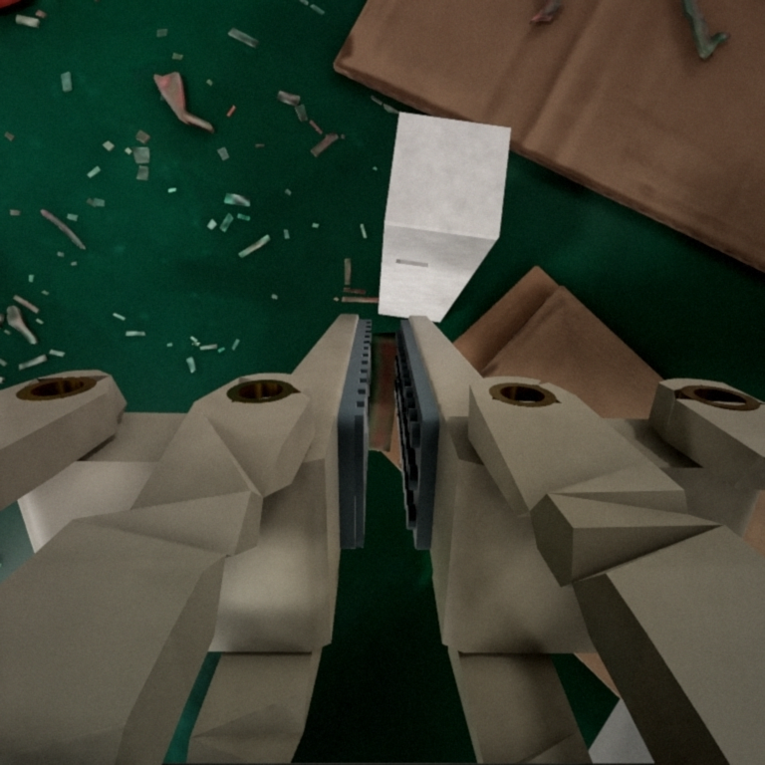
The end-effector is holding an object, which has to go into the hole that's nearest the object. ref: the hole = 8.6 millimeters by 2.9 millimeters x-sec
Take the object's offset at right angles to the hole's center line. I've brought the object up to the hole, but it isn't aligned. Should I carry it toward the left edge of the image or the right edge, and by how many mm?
The right edge, 3.7 mm
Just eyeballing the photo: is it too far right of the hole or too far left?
It's too far left.
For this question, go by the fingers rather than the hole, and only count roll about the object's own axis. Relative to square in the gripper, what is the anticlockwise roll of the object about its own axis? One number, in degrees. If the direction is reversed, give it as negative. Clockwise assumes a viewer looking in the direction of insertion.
2.7
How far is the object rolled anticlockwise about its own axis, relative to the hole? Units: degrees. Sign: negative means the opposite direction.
3.4
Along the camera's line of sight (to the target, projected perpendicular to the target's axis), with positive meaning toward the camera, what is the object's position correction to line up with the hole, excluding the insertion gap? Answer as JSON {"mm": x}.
{"mm": -3.3}
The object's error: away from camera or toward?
Toward the camera.
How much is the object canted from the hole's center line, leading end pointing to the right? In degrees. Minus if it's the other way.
-1.0
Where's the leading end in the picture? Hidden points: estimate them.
(389, 330)
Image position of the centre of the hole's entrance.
(412, 263)
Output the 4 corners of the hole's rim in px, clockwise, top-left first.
(396, 258), (429, 263), (428, 267), (395, 263)
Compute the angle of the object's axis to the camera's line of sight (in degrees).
77.6 degrees
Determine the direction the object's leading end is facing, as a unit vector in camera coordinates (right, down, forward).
[0.11, -0.99, 0.10]
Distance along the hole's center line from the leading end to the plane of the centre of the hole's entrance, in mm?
19.1 mm
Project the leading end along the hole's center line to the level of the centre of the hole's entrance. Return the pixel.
(398, 256)
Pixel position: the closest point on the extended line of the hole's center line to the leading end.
(403, 335)
